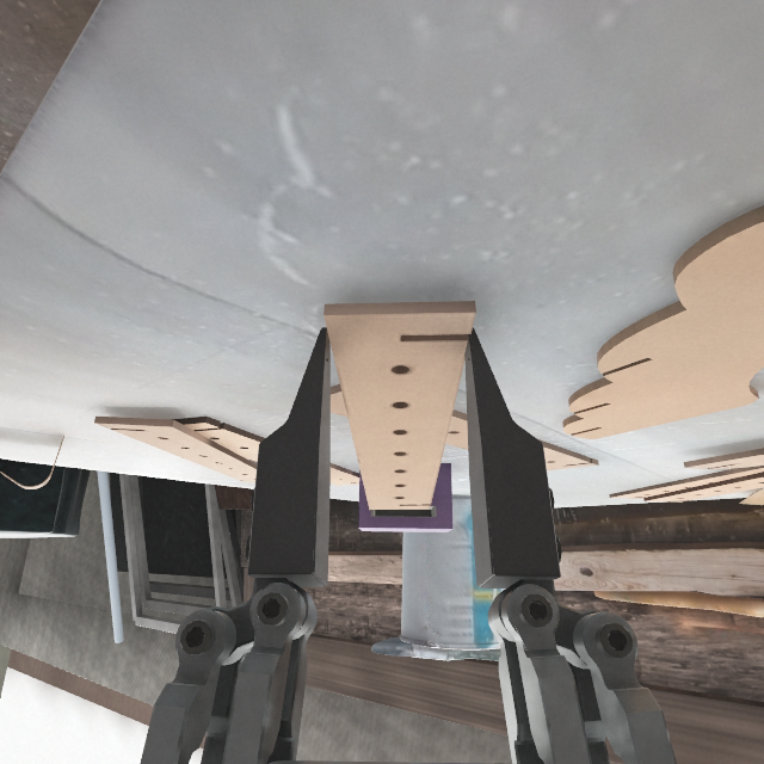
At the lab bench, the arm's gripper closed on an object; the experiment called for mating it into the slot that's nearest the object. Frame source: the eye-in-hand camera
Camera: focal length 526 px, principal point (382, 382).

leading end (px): (399, 506)
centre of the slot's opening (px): (403, 511)
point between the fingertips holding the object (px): (399, 330)
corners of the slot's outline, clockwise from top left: (373, 505), (433, 506), (433, 516), (373, 516)
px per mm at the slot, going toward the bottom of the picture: 1.7
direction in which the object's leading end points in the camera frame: [0.03, 0.44, 0.90]
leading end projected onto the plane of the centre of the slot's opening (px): (399, 511)
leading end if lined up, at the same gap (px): (403, 506)
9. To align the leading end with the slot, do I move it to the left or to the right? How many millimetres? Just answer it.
right, 2 mm
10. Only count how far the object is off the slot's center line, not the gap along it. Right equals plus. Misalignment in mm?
-2 mm
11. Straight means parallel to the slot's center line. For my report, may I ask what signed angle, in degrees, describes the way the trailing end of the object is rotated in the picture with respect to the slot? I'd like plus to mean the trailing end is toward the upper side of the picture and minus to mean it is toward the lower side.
+7.3°
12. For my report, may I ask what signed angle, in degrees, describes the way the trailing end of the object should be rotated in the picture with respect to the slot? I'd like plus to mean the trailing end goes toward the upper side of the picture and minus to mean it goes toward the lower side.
-7.3°
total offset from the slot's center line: 2 mm
